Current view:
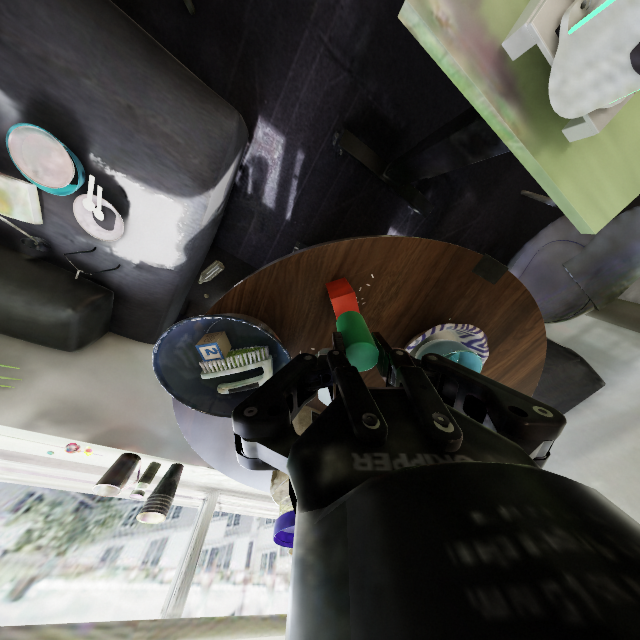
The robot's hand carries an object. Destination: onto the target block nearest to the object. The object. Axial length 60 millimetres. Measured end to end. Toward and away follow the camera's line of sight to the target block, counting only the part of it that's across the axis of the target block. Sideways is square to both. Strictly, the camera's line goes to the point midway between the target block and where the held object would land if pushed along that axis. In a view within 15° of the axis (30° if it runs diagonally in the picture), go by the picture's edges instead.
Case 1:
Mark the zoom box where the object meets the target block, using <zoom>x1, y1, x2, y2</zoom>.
<zoom>280, 280, 380, 380</zoom>
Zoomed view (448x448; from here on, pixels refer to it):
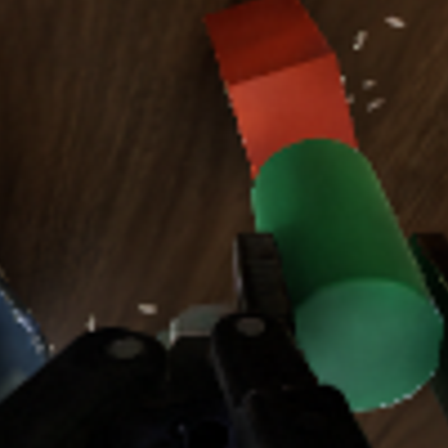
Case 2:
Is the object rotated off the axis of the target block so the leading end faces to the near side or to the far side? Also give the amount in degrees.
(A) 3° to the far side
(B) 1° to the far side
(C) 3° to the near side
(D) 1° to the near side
A
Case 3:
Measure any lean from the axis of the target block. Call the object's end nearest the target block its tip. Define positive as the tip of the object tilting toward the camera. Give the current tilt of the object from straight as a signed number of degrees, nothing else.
-3
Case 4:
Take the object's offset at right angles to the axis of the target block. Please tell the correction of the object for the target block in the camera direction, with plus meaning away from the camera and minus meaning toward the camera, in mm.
-5.0 mm
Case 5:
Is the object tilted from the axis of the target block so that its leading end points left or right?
right
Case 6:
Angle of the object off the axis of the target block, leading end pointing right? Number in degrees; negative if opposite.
3
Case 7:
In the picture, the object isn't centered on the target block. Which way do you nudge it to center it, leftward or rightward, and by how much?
Rightward, 3.0 mm
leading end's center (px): [313, 192]
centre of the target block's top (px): [294, 119]
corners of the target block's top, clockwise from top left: [226, 87], [335, 52], [359, 149], [255, 182]
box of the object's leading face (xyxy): [251, 136, 376, 244]
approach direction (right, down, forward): [-0.07, -0.47, 0.88]
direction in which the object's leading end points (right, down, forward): [0.00, -0.45, 0.89]
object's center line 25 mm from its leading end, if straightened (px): [339, 250]
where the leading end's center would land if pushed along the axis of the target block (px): [290, 139]
